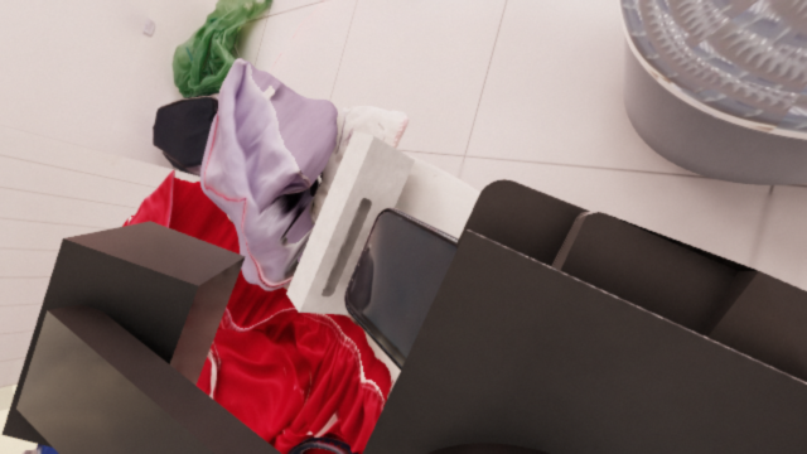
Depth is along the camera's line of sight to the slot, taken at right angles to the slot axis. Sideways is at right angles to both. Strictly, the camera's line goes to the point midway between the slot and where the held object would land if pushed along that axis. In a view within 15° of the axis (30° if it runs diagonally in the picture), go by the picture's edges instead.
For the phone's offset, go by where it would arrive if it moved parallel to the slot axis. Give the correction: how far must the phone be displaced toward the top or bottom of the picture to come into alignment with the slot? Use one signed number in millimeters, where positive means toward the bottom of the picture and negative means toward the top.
+4.5 mm
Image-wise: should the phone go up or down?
Down
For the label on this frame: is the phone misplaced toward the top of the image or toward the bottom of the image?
Top
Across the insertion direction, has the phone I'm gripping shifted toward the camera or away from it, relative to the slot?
It has shifted away from the camera.
